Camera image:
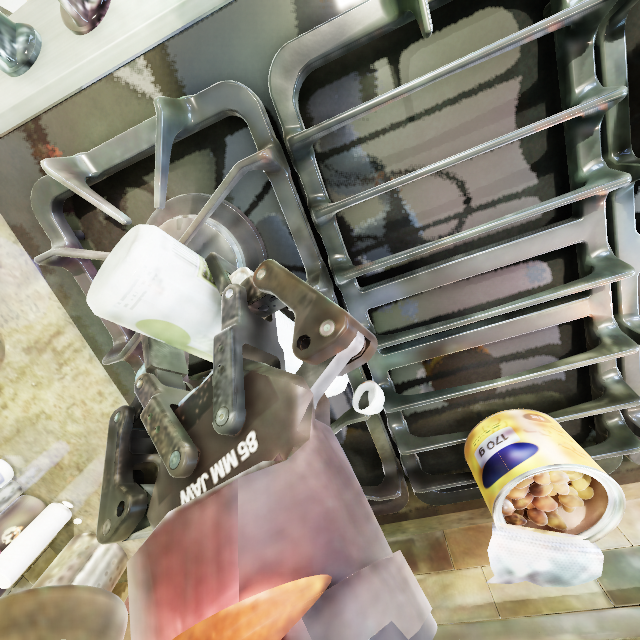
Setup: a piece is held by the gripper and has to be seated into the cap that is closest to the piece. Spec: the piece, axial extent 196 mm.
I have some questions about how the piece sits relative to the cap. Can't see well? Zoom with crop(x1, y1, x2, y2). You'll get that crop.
crop(270, 290, 410, 430)
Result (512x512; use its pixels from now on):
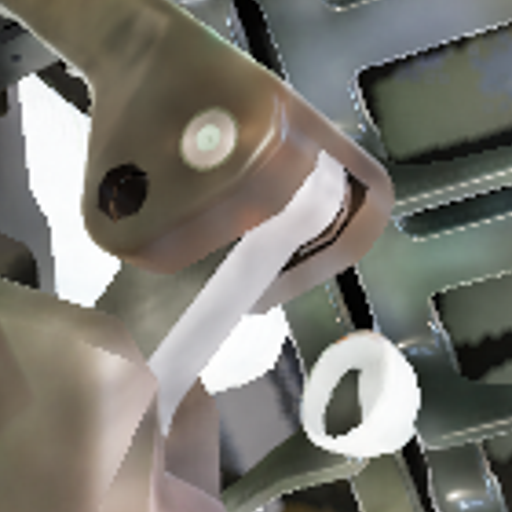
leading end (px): (244, 334)
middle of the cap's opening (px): (344, 386)
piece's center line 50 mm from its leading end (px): (119, 268)
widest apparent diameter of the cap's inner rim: 109 px
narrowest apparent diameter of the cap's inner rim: 69 px
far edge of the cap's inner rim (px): (316, 369)
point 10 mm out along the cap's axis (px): (317, 369)
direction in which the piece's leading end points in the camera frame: [0.60, 0.43, 0.68]
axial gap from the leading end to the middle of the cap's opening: 26.2 mm
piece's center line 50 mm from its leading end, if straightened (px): (90, 238)
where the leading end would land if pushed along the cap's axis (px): (316, 379)
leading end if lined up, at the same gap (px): (271, 340)

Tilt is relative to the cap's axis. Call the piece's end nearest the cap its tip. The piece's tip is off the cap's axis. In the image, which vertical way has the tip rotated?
Up

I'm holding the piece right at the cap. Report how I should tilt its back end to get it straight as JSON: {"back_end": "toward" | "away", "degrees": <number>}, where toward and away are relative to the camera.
{"back_end": "away", "degrees": 19}

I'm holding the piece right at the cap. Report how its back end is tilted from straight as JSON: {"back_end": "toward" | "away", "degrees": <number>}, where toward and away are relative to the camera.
{"back_end": "toward", "degrees": 19}

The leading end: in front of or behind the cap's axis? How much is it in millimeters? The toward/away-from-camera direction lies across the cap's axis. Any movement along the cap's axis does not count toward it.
behind, 11.7 mm

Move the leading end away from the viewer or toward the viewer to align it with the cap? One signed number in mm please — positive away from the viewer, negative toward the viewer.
-11.7
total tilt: 19°
